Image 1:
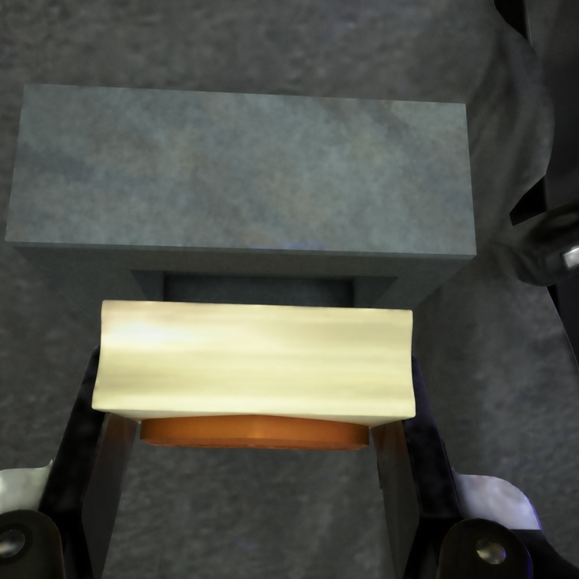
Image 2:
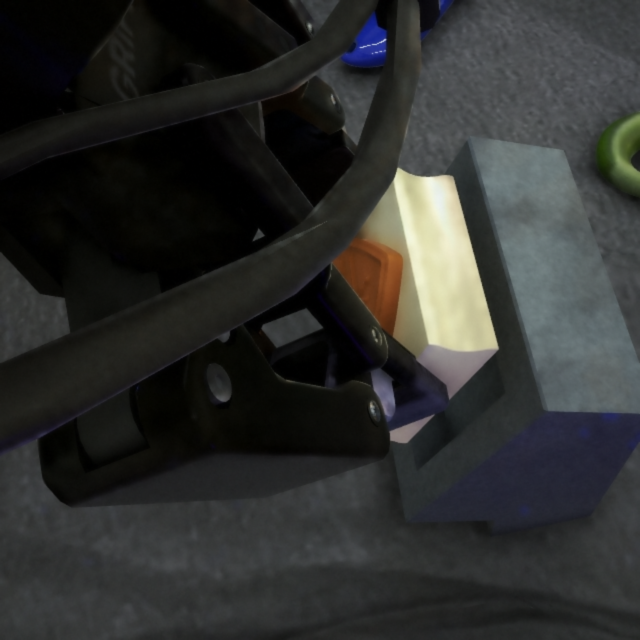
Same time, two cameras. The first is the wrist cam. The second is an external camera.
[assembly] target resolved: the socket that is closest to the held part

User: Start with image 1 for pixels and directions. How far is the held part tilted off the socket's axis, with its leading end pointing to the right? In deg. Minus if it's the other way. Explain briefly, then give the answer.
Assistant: Leading end at (258, 333)
20 mm back along its center line: (255, 434)
If it were straight, that would be at (256, 434)
The difference has a component of 1.7 px to the left
At about 5.13 px/mm, that's 1.7 / 5.13 = 0.3 mm
Its tail end leans asin(0.3 / 20) = 1° that way, so its leading end points to the right
Answer: 1
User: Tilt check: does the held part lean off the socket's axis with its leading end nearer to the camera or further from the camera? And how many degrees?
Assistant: 0 degrees
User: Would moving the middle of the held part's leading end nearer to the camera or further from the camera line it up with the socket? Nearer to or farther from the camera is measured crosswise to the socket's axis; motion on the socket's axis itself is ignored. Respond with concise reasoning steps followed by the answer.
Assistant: Image 1: leading end at (258, 333), socket at (261, 304)
Image 2: leading end at (429, 313), socket at (437, 349)
Let g be the gap along the axis, d the offset away from image 1's camera, and s the offset to the right in image 1
s ≈ -0.6 mm
In image 1 it looks 6.1 mm out along the axis: 0.97 g + 0.23 d = 6.1
In image 2 it looks -9.3 mm across the axis (down is positive): 0.53 d + 0.85 s = -9.3
Solving: g = 10.2 mm, d = -16.6 mm
Answer: further
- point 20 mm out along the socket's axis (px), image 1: (260, 390)
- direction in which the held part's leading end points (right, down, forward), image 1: [0.02, -0.96, 0.26]
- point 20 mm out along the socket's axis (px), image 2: (372, 346)
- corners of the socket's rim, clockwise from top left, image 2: (460, 219), (505, 393), (416, 471), (387, 317)
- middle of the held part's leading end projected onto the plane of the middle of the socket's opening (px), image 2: (464, 315)
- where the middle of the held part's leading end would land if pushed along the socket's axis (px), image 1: (259, 285)
